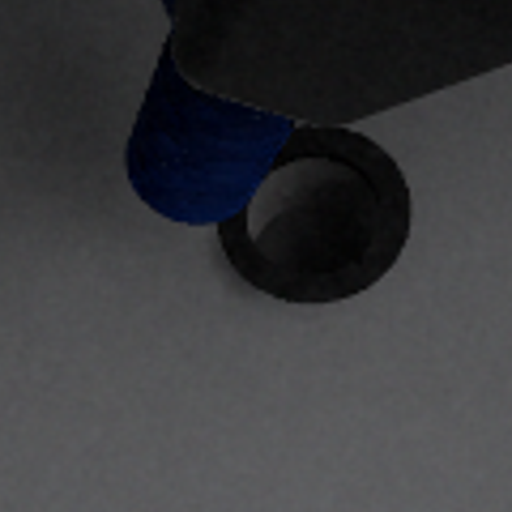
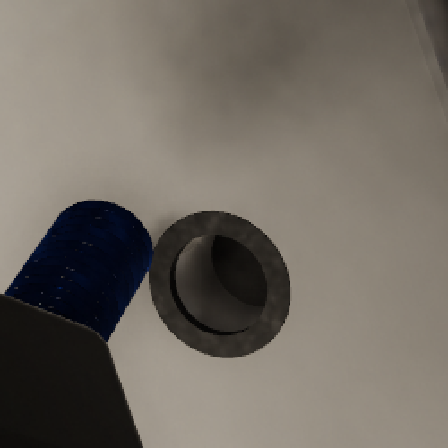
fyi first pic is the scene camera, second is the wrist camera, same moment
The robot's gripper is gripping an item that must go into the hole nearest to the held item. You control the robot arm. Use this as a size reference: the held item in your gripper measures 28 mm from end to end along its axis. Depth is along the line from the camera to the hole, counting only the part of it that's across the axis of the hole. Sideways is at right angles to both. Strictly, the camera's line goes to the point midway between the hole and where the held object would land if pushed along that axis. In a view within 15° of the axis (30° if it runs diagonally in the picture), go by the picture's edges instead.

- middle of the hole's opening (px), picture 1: (313, 212)
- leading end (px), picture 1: (191, 167)
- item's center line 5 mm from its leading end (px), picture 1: (210, 127)
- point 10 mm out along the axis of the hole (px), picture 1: (313, 150)
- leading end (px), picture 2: (102, 243)
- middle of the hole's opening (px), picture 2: (217, 285)
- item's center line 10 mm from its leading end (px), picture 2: (61, 309)
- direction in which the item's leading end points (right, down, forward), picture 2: [0.39, -0.48, 0.79]
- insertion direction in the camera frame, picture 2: [0.54, -0.23, 0.81]
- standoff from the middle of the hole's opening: 12.9 mm
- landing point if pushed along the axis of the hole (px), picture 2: (172, 208)
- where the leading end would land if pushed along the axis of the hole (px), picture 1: (203, 245)

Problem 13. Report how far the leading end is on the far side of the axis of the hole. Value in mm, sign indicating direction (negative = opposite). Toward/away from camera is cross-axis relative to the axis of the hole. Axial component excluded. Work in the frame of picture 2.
0.0

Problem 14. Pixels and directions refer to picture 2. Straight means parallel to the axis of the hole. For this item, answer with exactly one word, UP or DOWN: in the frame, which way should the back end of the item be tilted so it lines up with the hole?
UP

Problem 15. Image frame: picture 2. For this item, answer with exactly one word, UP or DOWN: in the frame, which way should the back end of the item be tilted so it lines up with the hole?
UP
